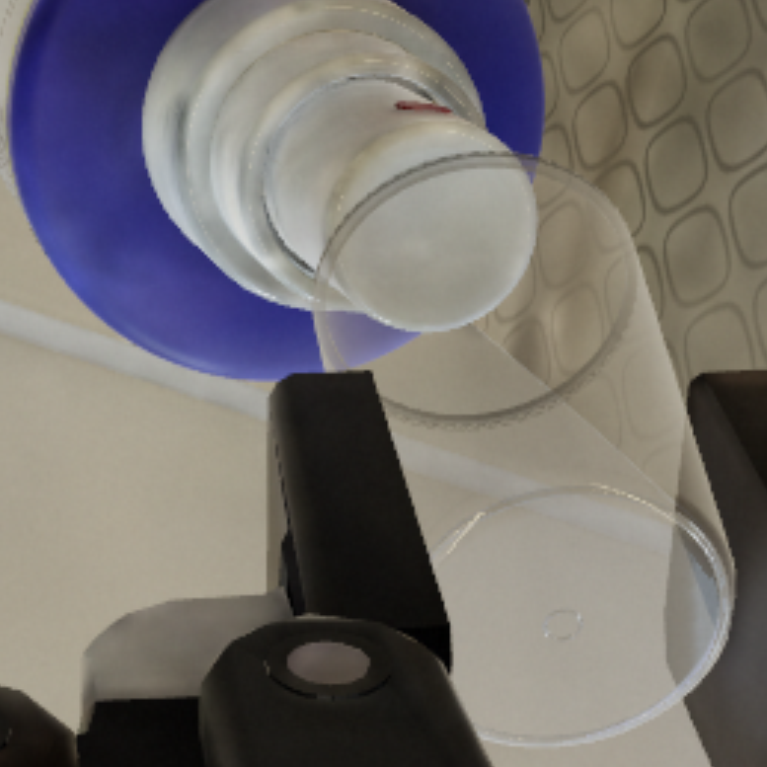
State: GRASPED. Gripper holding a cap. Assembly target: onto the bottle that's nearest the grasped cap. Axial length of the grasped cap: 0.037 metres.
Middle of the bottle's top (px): [435, 229]
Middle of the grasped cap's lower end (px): [474, 292]
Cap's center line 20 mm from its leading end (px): [518, 458]
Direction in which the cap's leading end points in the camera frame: [-0.01, -0.57, 0.82]
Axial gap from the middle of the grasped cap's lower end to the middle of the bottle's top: 8 mm
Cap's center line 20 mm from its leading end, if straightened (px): [561, 358]
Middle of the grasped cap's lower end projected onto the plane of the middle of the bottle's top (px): [443, 269]
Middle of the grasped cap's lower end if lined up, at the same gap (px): [465, 251]
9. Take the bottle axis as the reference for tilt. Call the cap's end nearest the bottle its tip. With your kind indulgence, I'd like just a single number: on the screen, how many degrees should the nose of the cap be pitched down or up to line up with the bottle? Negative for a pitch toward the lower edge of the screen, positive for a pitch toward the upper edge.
-20°
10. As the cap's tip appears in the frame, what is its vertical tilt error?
Tip tilted up
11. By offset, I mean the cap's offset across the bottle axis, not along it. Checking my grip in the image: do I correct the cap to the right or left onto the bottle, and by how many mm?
Left, 1 mm
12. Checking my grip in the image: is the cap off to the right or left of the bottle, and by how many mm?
Right, 1 mm
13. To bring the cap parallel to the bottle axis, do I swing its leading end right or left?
Left
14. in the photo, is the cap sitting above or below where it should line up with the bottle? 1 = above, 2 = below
2
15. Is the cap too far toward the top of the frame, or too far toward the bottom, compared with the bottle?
Too far toward the bottom
